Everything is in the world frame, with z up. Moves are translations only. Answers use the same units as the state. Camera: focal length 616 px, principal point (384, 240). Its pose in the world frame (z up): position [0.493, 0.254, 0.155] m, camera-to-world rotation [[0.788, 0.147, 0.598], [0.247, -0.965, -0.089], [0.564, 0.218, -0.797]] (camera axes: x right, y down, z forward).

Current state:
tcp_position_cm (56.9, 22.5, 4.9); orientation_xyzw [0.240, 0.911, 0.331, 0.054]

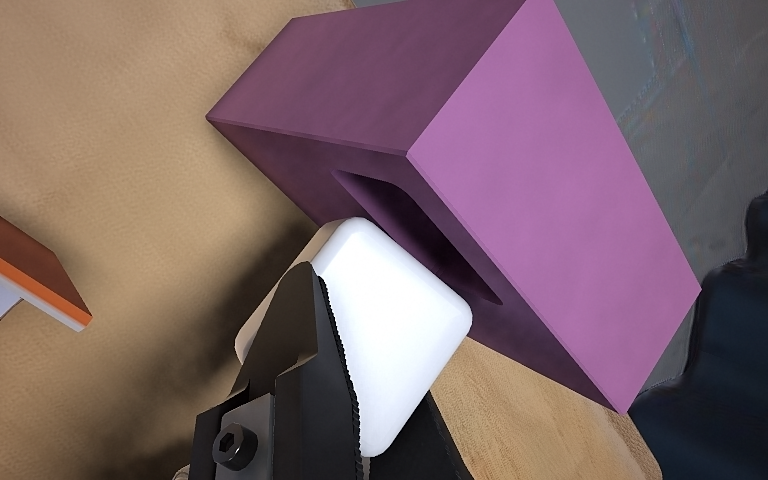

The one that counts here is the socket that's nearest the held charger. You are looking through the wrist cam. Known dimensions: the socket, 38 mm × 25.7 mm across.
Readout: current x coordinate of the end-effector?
56.9 cm
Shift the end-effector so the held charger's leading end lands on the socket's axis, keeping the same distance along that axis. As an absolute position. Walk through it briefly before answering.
Now at (56.9, 22.5, 4.9)
Move by (-0.8, 0.5, 1.1)
x: 56.9 - 0.8 = 56.1
y: 22.5 + 0.5 = 23.0
z: 4.9 + 1.1 = 6.0
Answer: (56.1, 23.0, 6.0)
